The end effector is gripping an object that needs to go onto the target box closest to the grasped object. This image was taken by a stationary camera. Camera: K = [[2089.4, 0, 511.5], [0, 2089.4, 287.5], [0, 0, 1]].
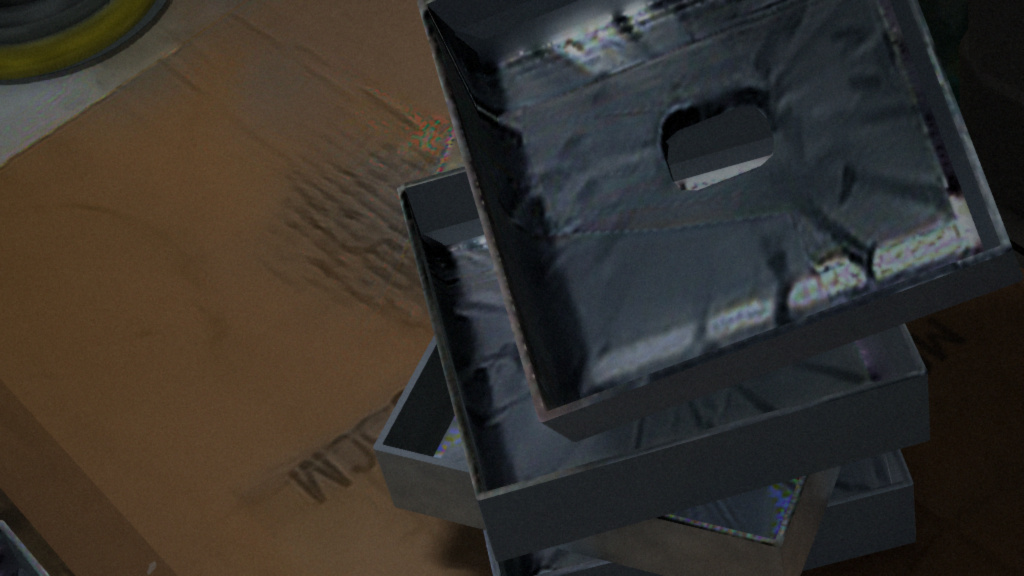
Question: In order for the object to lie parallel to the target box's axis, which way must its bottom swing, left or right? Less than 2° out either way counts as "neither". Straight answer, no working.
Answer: Left
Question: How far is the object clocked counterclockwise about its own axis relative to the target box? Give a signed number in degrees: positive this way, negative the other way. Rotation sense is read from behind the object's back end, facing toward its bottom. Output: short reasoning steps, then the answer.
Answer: Across its bottom, its midline runs from (512, 234) to (942, 65)
Matched to the target box, that would run from (515, 244) to (938, 55)
So it's rolled about 3° clockwise
=> -3
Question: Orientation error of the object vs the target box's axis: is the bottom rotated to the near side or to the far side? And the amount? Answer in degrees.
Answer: 26° to the far side
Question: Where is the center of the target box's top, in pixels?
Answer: (644, 273)
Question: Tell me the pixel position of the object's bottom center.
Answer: (721, 152)
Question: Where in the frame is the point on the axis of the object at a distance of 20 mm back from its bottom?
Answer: (704, 130)
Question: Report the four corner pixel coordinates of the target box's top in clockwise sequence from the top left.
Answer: (394, 184), (789, 75), (930, 374), (475, 502)
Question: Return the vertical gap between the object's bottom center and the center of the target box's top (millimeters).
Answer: 44.2
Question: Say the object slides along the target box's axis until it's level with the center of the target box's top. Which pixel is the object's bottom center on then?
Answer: (735, 256)
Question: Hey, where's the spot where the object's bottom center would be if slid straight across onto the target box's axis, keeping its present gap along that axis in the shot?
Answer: (624, 170)
